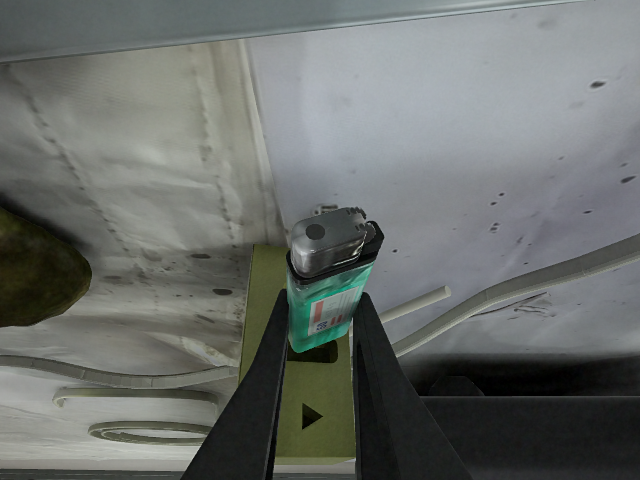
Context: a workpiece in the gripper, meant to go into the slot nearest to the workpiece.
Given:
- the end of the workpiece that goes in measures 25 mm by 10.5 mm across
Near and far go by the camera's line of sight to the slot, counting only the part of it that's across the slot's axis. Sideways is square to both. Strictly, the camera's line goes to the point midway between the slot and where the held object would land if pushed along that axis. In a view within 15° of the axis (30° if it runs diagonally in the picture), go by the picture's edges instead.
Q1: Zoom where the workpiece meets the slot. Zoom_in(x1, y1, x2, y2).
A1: zoom_in(240, 220, 440, 420)
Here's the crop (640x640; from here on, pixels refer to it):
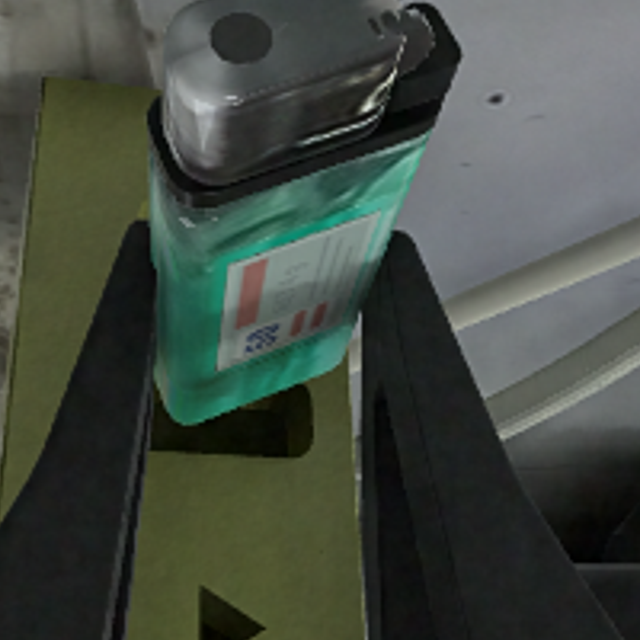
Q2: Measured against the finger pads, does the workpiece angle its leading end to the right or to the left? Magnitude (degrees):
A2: 0°
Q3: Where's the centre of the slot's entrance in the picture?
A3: x=222, y=412
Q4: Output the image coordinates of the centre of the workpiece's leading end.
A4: x=249, y=361
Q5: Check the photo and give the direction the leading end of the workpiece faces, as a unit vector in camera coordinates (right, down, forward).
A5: [-0.07, 0.54, 0.84]
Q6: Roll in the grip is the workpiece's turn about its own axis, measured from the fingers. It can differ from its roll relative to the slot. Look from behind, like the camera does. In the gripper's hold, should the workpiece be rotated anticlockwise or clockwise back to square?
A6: It should be rotated clockwise by 24 degrees.
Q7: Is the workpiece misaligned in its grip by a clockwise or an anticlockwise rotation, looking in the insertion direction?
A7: Anticlockwise
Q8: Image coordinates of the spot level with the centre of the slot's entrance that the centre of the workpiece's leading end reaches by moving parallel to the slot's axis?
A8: x=225, y=399
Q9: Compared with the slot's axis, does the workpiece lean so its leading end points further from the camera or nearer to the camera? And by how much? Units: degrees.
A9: further, 6°
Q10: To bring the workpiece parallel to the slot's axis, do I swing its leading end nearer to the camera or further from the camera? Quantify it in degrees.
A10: nearer, 6°
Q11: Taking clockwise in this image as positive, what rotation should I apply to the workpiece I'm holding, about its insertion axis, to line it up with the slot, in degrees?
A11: +22°
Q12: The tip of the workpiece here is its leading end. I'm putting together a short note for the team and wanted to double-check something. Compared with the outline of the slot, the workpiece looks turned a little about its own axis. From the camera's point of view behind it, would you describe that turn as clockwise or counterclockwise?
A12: Counterclockwise
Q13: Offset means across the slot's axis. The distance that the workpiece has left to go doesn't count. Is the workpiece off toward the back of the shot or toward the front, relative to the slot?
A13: Toward the back
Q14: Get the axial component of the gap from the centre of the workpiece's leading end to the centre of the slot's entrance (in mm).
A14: 15.1 mm
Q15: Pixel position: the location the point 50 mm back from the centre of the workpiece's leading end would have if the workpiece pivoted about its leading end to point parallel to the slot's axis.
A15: x=361, y=179
